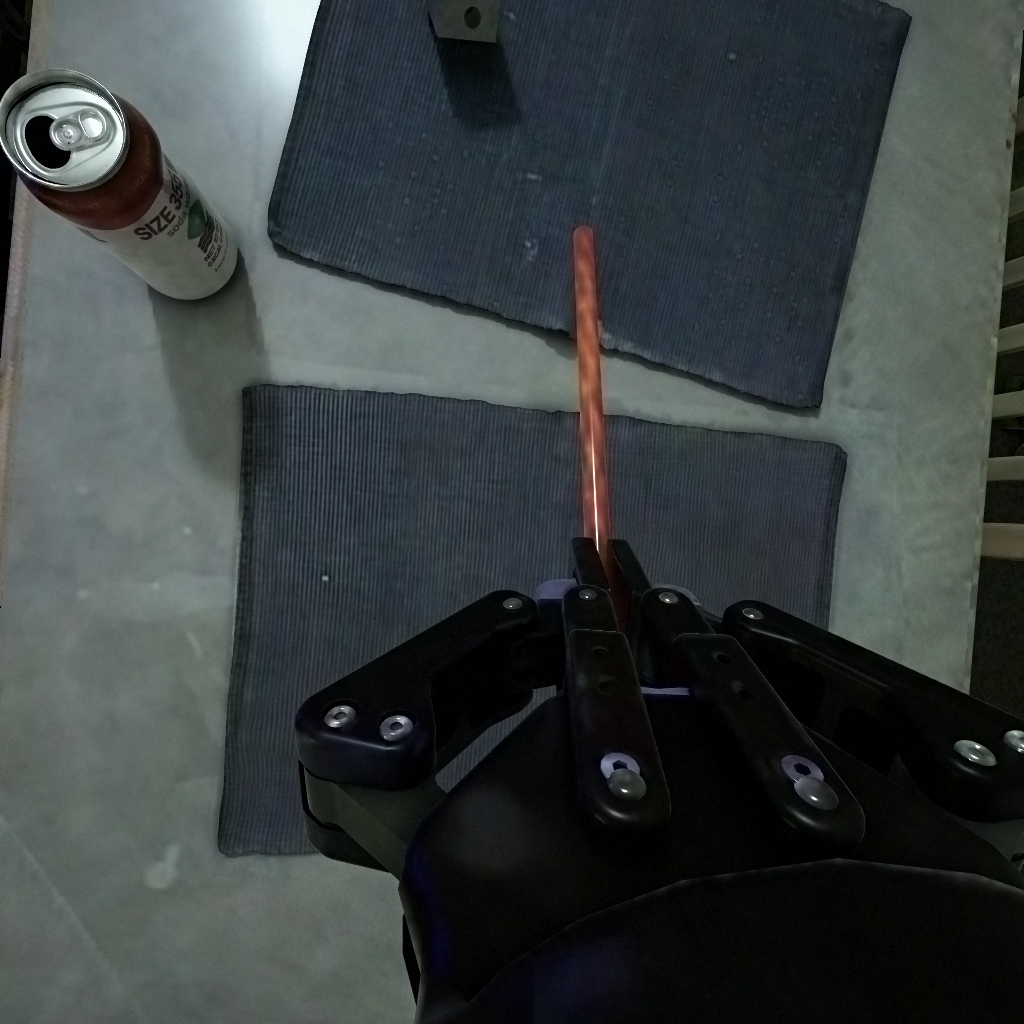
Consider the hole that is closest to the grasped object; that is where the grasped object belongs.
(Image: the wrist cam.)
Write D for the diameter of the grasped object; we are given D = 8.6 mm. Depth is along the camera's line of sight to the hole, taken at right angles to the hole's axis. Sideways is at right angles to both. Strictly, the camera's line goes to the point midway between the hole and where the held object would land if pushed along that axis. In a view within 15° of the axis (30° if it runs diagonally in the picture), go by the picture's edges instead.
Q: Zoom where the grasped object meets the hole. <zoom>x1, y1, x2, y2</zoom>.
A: <zoom>350, 0, 730, 380</zoom>
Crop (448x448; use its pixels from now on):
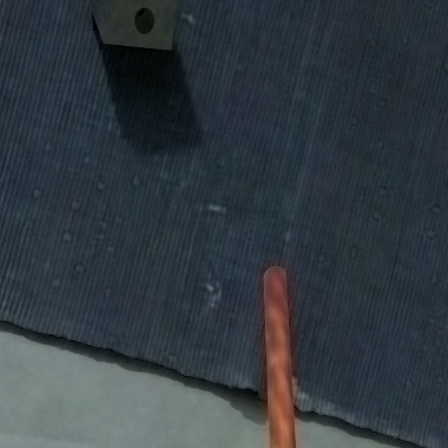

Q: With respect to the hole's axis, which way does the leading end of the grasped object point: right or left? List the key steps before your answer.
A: Leading end at [274, 275]
50 mm back along its center line: [279, 372]
If it were straight, that would be at [315, 366]
The difference has a component of 35.7 px left
At about 2.98 px/mm, that's 35.7 / 2.98 = 12.0 mm
Its rear end leans asin(12.0 / 50) = 14° that way, so its leading end points right
Final answer: Right

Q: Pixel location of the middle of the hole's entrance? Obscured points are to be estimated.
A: [144, 21]

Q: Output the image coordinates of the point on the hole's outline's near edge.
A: [139, 9]

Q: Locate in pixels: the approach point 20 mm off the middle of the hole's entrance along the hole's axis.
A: [151, 38]

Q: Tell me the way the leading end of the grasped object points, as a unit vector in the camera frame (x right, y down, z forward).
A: [0.03, -0.91, 0.42]

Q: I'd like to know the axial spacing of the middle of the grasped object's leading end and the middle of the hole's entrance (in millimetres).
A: 228.3

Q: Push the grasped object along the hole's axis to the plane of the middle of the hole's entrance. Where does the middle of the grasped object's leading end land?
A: [155, 11]
